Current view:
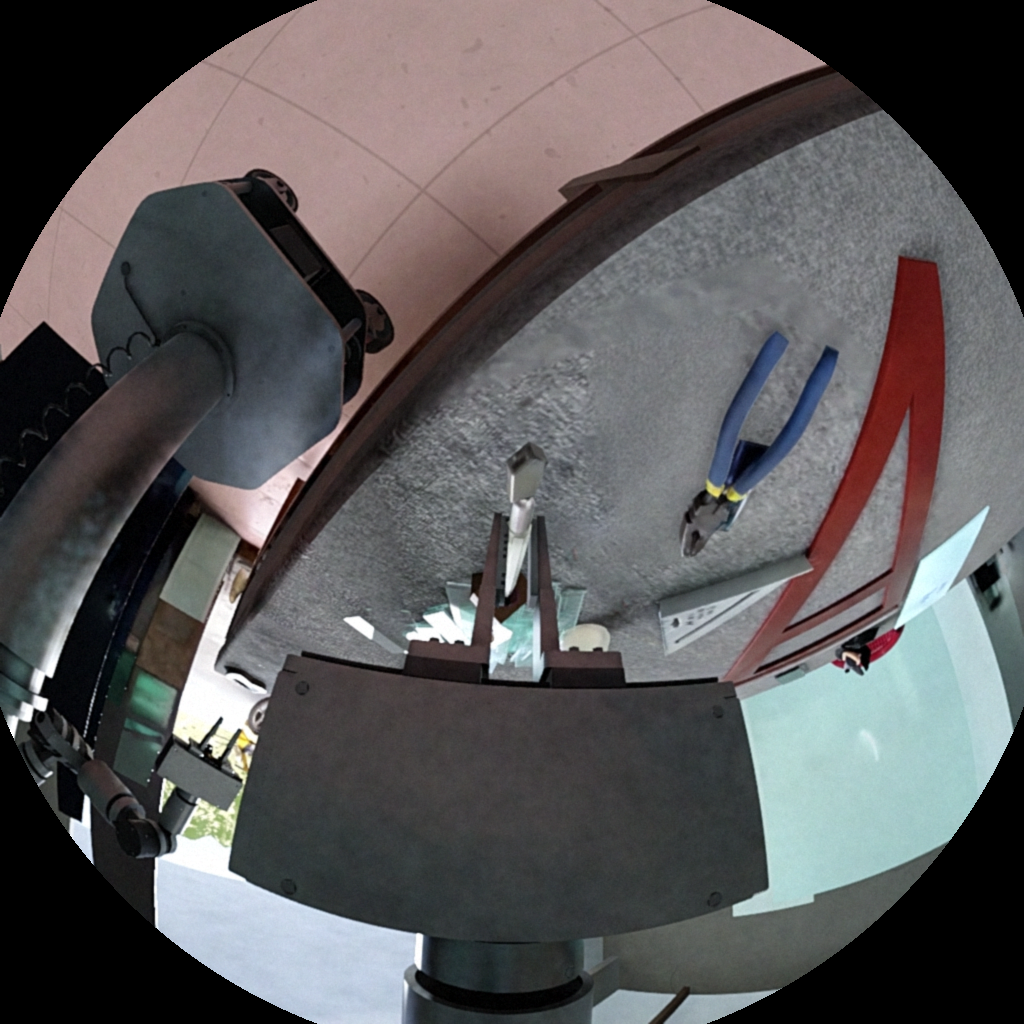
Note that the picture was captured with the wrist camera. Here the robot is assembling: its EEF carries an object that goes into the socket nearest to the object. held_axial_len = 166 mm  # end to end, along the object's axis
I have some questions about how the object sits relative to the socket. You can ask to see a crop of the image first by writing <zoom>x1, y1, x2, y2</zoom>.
<zoom>440, 560, 540, 660</zoom>
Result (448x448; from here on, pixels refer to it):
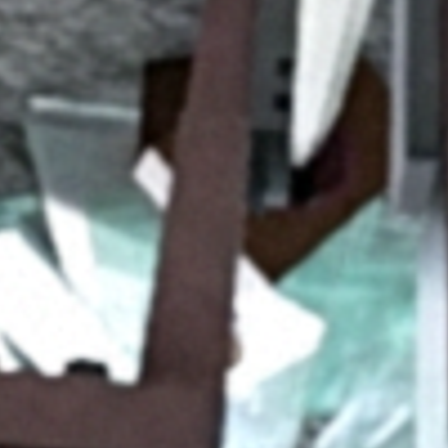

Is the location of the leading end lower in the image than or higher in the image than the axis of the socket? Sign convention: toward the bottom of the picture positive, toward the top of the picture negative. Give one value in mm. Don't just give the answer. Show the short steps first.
Leading end at (294, 145), socket at (301, 159)
Gap along the axis ≈ 1.4 mm
Pushed straight in, it lands at (292, 146)
Its miss has a component of 12.7 px toward the top of the picture
Scale that way ≈ 6.14 px/mm
Offset = 12.7 / 6.14 = 2.1 mm
=> -2.1

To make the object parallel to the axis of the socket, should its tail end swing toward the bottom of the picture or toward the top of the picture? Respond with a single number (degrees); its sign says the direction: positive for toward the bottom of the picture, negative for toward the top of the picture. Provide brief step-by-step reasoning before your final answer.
Leading end at (294, 145)
50 mm back along its center line: (315, 45)
If it were straight, that would be at (346, 104)
The difference has a component of 59.6 px toward the top of the picture
At about 7.46 px/mm, that's 59.6 / 7.46 = 8.0 mm
Its tail end leans asin(8.0 / 50) = 9° that way, so its leading end points toward the bottom of the picture
=> 9

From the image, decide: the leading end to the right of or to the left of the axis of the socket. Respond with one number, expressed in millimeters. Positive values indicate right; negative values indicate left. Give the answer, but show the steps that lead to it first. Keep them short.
Leading end at (294, 145), socket at (301, 159)
Gap along the axis ≈ 1.4 mm
Pushed straight in, it lands at (292, 146)
Its miss has a component of 8.6 px left
Scale that way ≈ 6.17 px/mm
Offset = 8.6 / 6.17 = 1.4 mm
=> -1.4

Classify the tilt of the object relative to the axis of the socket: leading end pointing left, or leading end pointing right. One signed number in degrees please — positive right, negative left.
5

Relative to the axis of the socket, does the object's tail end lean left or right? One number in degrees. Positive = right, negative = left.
-5

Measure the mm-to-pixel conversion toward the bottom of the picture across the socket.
6.1

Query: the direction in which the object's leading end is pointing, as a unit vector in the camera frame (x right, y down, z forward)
[-0.07, 0.46, 0.88]
